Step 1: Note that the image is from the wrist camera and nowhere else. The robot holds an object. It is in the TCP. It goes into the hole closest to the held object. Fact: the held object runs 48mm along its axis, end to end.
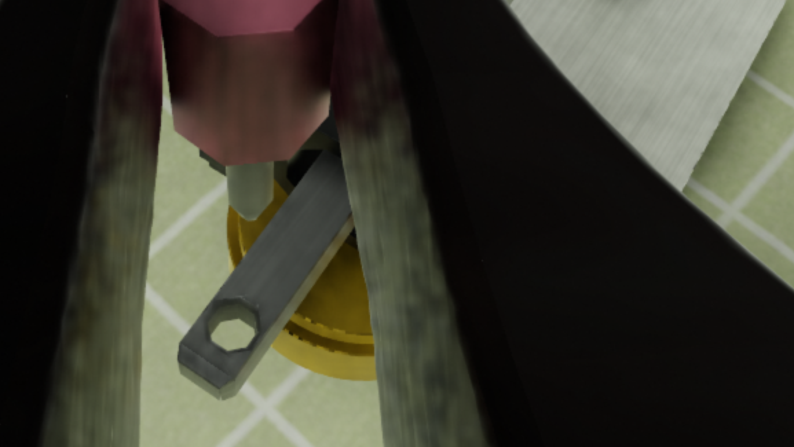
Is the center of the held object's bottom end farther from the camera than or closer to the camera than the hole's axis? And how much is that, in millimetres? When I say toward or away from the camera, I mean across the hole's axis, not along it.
Farther, 3 mm
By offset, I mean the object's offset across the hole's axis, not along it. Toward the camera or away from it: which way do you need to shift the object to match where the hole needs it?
Toward
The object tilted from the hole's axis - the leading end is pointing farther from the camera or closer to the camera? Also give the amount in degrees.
Farther, 0.7°
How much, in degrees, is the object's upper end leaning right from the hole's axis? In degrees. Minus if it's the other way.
0.0
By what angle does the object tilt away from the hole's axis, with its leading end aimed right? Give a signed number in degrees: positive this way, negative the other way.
0.0
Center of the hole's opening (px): (232,325)
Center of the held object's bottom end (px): (250,213)
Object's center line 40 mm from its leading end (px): (246,15)
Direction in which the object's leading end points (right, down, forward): [0.02, 0.54, 0.84]
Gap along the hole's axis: 27 mm
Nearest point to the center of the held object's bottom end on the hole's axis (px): (227,239)
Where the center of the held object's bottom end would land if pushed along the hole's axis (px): (252,301)
